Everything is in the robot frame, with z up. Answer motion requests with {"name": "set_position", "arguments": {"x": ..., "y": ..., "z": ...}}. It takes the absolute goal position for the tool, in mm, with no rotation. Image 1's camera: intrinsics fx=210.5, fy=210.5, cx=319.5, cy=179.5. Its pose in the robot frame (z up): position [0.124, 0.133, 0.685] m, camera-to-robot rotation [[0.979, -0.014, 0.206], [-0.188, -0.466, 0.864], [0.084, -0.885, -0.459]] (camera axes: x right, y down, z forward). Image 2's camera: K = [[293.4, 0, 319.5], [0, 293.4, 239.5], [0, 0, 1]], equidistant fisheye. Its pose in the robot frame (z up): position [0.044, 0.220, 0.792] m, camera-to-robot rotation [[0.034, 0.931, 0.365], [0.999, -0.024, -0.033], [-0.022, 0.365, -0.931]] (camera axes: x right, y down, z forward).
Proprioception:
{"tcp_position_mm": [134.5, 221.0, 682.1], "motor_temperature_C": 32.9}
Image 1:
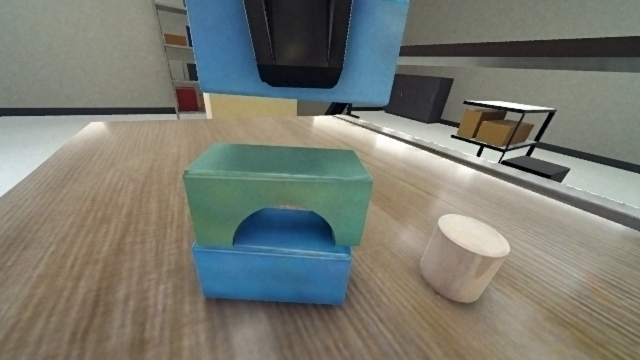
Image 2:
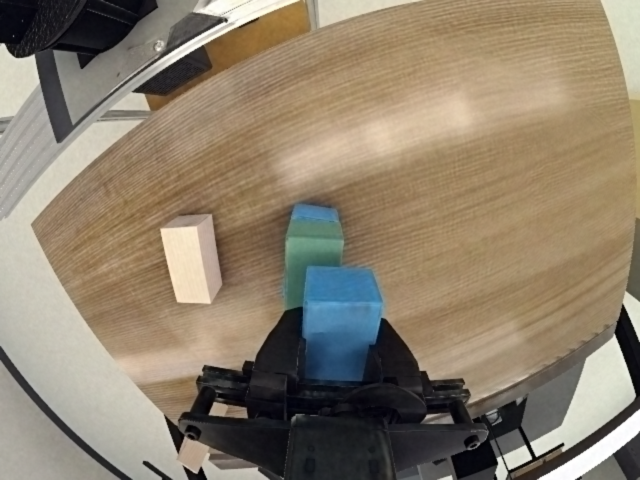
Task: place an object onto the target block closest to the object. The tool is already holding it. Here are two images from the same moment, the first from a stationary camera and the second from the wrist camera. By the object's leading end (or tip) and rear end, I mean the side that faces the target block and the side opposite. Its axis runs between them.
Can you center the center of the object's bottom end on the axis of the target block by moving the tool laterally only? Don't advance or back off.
{"name": "set_position", "arguments": {"x": 129.0, "y": 209.1, "z": 682.1}}
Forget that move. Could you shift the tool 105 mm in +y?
{"name": "set_position", "arguments": {"x": 134.5, "y": 326.0, "z": 682.1}}
